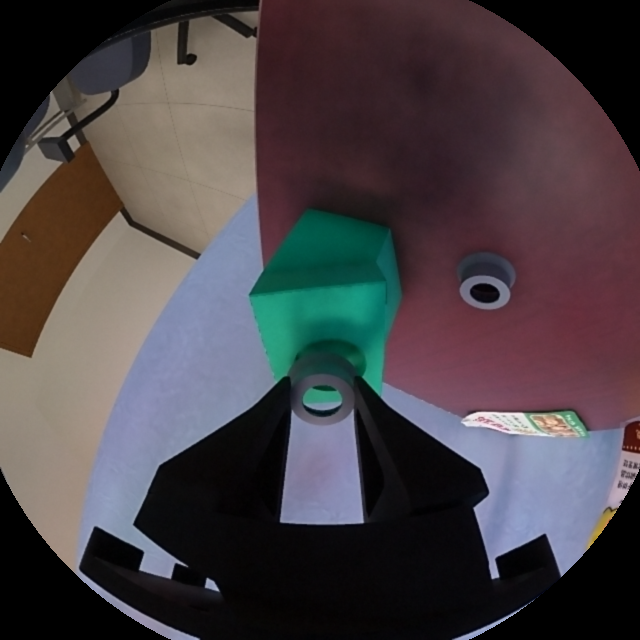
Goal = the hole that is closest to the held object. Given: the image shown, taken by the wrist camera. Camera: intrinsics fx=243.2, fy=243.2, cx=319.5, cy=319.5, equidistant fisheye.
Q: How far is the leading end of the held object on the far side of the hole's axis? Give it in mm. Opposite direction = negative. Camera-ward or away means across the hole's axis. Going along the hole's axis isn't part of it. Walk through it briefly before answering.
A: Leading end at (322, 384), hole at (330, 367)
Gap along the axis ≈ 7.8 mm
Pushed straight in, it lands at (322, 373)
Its miss has a component of 6.1 px away from the camera
Scale that way ≈ 1.31 px/mm
Offset = 6.1 / 1.31 = 4.7 mm
Answer: 4.7
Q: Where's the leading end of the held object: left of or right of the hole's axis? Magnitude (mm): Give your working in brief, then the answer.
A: Leading end at (322, 384), hole at (330, 367)
Gap along the axis ≈ 7.8 mm
Pushed straight in, it lands at (322, 373)
Its miss has a component of 7.5 px left
Scale that way ≈ 1.87 px/mm
Offset = 7.5 / 1.87 = 4.0 mm
Answer: Left, 4.0 mm
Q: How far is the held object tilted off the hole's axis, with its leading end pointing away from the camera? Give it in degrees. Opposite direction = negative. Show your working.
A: Leading end at (322, 384)
10 mm back along its center line: (322, 395)
If it were straight, that would be at (322, 399)
The difference has a component of 3.3 px toward the camera
At about 1.27 px/mm, that's 3.3 / 1.27 = 2.6 mm
Its tail end leans asin(2.6 / 10) = 15° that way, so its leading end points away from the camera
Answer: 15
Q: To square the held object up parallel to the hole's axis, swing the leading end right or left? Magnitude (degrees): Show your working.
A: Leading end at (322, 384)
10 mm back along its center line: (322, 395)
If it were straight, that would be at (322, 399)
The difference has a component of 0.1 px right
At about 2.06 px/mm, that's 0.1 / 2.06 = 0.0 mm
Its tail end leans asin(0.0 / 10) = 0° that way
Answer: 0°
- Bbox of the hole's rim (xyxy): [293, 338, 366, 391]
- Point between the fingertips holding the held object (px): (322, 386)
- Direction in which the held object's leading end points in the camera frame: [0.02, -0.31, 0.95]
